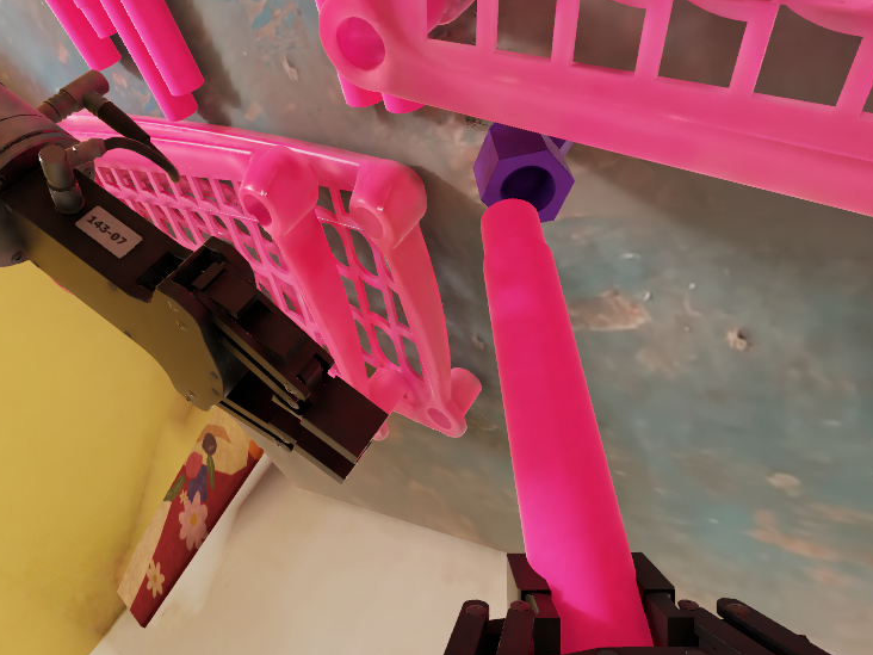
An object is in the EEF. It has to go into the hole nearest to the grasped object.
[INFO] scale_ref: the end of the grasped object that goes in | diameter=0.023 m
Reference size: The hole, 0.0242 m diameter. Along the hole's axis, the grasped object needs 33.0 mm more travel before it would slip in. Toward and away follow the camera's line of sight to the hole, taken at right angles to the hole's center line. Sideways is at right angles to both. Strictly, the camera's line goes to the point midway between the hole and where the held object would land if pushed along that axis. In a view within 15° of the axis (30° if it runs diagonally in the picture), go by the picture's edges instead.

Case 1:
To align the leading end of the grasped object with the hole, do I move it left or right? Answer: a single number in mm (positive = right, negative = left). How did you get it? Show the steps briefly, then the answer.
Leading end at (509, 220), hole at (527, 191)
Gap along the axis ≈ 33.0 mm
Pushed straight in, it lands at (497, 181)
Its miss has a component of 25.8 px left
Scale that way ≈ 2.34 px/mm
Offset = 25.8 / 2.34 = 11.0 mm
=> +11.0
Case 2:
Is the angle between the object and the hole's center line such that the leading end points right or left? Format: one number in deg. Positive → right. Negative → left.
+4
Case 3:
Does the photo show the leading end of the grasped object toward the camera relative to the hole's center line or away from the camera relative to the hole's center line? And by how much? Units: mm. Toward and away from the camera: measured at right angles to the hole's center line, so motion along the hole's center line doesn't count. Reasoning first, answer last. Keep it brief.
Leading end at (509, 220), hole at (527, 191)
Gap along the axis ≈ 33.0 mm
Pushed straight in, it lands at (497, 181)
Its miss has a component of 19.0 px toward the camera
Scale that way ≈ 1.99 px/mm
Offset = 19.0 / 1.99 = 9.5 mm
=> toward, 9.5 mm
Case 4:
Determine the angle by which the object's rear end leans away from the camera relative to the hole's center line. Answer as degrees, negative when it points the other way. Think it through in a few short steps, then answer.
If it were straight, the object would be seen about 32° from end-on
It's seen about 41° from end-on
Its rear end leans 41 - 32 = 9° away from the camera, so its leading end points toward the camera
=> +9
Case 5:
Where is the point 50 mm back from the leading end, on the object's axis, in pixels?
(528, 313)
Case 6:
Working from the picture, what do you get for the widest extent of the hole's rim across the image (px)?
57 px
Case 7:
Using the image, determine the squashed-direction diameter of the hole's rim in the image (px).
47 px
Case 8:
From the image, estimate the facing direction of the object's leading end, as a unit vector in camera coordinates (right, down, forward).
[0.00, -0.70, 0.71]
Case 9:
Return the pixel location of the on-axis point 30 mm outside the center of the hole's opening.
(540, 226)
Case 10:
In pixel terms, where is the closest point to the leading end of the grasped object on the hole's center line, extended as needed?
(542, 230)
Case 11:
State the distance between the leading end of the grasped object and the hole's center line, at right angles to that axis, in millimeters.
14.6 mm
